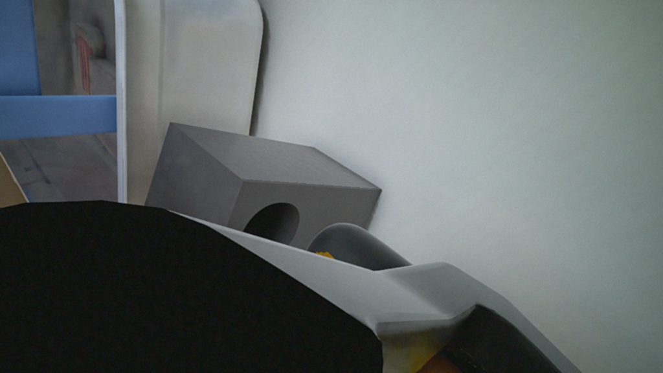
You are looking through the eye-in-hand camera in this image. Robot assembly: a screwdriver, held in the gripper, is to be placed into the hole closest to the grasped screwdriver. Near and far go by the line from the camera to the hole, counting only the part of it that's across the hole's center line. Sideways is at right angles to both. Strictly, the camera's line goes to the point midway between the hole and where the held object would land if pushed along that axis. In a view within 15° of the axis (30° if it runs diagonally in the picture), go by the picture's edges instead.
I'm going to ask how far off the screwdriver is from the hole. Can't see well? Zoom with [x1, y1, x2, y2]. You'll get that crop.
[150, 70, 400, 320]
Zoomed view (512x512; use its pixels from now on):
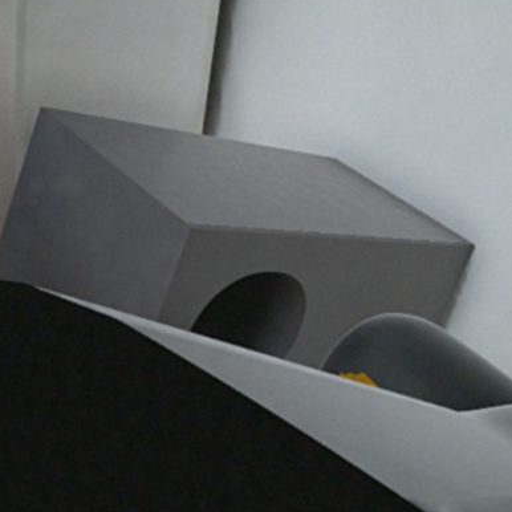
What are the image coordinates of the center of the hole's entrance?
x=246, y=336
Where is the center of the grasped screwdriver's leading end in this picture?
x=349, y=352
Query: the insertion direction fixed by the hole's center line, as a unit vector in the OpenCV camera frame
[-0.68, -0.46, 0.57]
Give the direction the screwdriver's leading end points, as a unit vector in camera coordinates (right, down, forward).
[-0.68, -0.56, 0.47]
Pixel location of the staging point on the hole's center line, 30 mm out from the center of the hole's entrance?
x=418, y=486
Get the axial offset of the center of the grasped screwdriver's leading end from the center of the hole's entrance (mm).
21.0 mm
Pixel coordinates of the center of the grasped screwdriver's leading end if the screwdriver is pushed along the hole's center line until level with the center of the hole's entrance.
x=224, y=253
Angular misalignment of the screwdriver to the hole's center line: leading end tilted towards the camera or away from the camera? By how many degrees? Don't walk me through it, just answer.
Towards, 7 deg
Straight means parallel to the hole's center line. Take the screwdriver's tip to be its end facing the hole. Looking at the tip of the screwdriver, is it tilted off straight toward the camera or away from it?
Toward
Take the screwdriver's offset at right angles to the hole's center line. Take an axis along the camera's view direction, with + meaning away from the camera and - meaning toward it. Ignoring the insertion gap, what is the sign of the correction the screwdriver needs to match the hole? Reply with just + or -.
+
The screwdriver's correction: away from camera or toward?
Away from the camera.
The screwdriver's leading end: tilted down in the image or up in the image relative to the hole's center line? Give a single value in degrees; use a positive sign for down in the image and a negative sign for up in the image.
-4
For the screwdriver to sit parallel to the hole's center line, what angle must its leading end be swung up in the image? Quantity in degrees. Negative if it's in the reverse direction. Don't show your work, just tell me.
-4
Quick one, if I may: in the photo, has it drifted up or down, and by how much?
Up, 5.9 mm
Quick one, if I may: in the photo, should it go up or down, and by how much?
Down, 5.9 mm
